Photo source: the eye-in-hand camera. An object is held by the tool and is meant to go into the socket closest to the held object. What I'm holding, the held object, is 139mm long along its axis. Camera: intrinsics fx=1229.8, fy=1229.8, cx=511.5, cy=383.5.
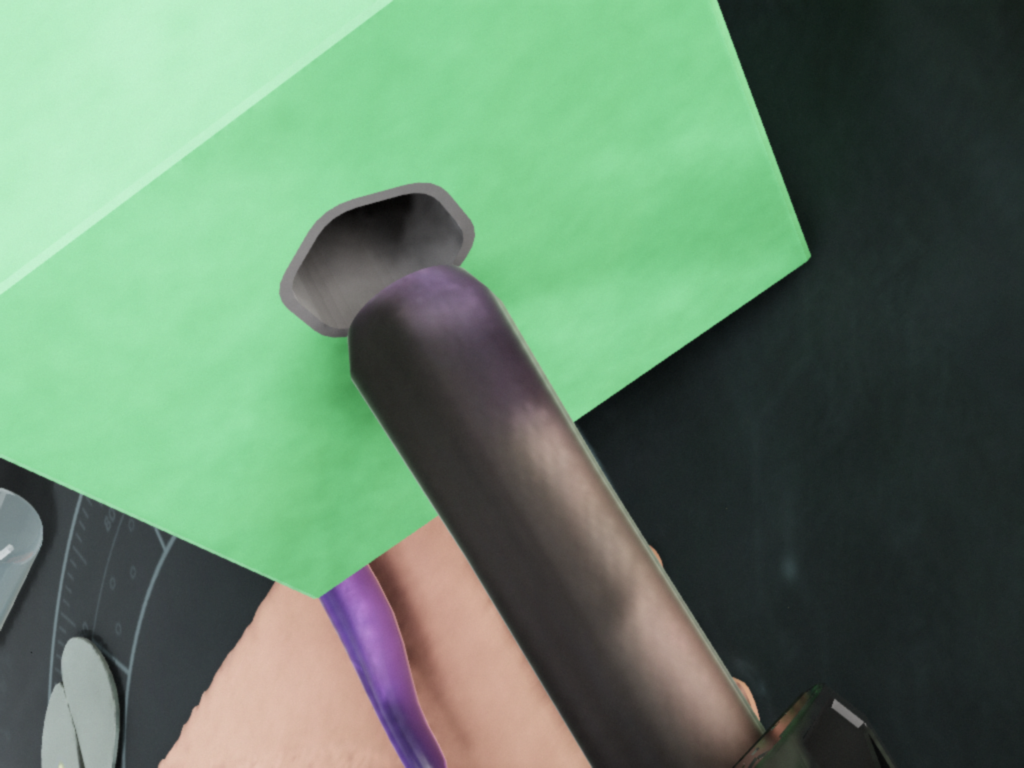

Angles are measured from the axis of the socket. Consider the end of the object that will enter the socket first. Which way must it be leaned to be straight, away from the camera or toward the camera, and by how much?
Away from the camera, 9.3°
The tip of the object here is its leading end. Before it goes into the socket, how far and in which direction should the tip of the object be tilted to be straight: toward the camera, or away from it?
9.3° away from the camera
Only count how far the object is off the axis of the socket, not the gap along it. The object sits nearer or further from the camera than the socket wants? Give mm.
Further, 2.4 mm.
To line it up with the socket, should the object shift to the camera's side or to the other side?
the camera's side
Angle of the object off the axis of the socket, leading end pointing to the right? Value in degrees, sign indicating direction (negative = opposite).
-1.9
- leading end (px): (404, 302)
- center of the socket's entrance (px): (379, 263)
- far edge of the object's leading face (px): (419, 329)
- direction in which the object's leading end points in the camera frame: [-0.50, -0.78, 0.38]
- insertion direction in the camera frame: [-0.44, -0.73, 0.52]
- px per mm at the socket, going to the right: 8.7
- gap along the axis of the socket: 4.7 mm
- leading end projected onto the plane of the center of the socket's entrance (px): (388, 273)
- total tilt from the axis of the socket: 9.5°
